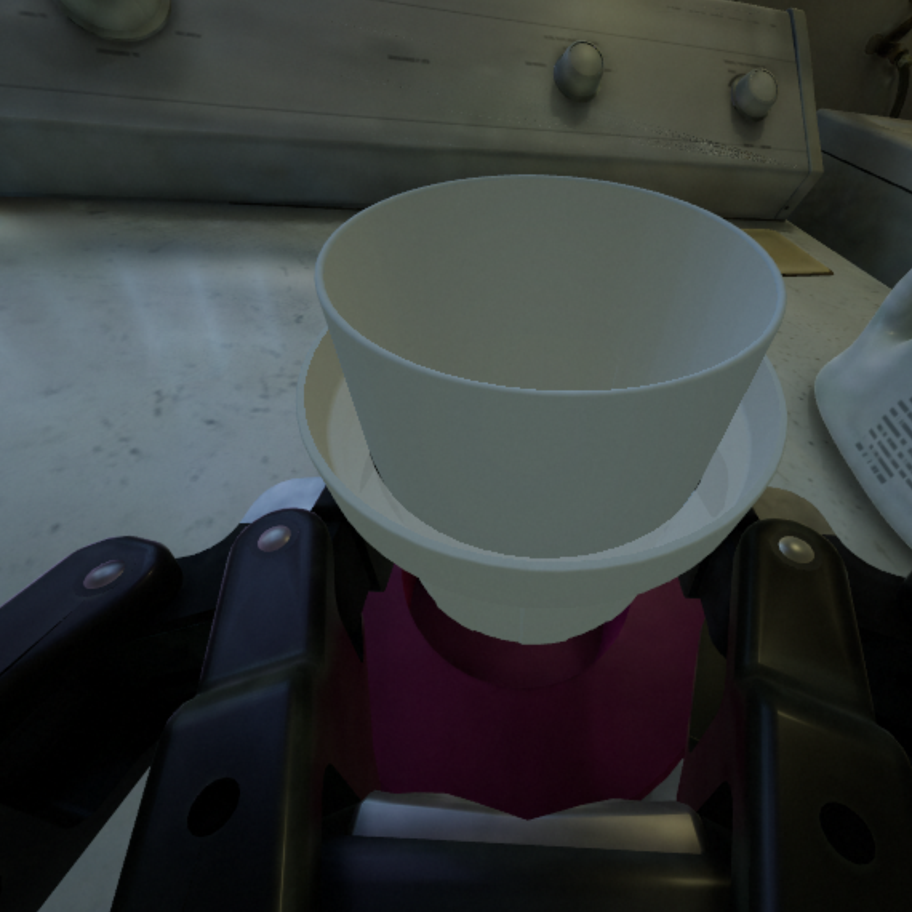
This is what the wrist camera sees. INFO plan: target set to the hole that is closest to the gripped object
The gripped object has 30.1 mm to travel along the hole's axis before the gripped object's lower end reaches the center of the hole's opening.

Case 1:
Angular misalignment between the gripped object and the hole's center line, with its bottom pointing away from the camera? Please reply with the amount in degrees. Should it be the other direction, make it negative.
1

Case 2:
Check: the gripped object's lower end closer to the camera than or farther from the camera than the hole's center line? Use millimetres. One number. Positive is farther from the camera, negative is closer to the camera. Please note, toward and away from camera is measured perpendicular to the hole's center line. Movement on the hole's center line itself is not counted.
-5

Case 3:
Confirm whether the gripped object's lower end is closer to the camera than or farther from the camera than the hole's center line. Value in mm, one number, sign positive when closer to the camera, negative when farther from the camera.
5

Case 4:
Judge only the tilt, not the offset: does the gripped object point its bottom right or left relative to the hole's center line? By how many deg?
Right, 5°
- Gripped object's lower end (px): [530, 514]
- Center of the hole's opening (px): [520, 556]
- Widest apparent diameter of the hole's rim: 233 px
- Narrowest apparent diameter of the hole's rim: 218 px
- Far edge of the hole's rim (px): [541, 470]
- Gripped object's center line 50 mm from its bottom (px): [543, 340]
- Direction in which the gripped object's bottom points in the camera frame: [-0.03, 0.70, 0.72]
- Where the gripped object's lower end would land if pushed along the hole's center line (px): [516, 571]
